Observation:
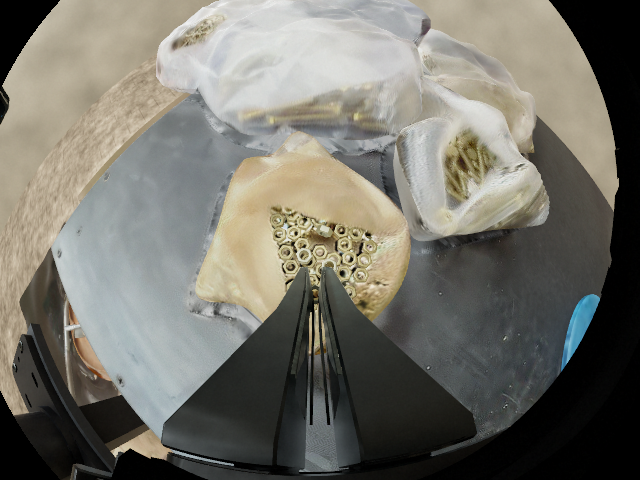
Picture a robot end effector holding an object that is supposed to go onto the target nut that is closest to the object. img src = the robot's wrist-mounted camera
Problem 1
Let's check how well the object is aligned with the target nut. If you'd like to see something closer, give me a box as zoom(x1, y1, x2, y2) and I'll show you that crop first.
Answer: zoom(250, 230, 350, 330)
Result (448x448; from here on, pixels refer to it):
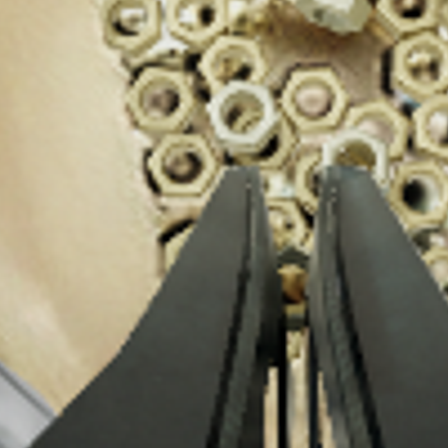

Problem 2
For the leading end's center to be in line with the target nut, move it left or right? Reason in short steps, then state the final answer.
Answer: Leading end at (290,281), target nut at (273,229)
Gap along the axis ≈ 20.3 mm
Pushed straight on, it lands at (286,298)
Its miss has a component of 13.1 px right
Scale that way ≈ 8.44 px/mm
Offset = 13.1 / 8.44 = 1.6 mm
Answer: left

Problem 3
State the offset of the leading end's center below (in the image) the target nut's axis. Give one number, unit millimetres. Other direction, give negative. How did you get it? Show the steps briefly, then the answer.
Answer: Leading end at (290,281), target nut at (273,229)
Gap along the axis ≈ 20.3 mm
Pushed straight on, it lands at (286,298)
Its miss has a component of 69.9 px down in the image
Scale that way ≈ 8.33 px/mm
Offset = 69.9 / 8.33 = 8.4 mm
Answer: 8.4
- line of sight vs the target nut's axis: 9 degrees
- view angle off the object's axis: 15 degrees
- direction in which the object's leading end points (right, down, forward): [-0.02, -0.04, 1.00]
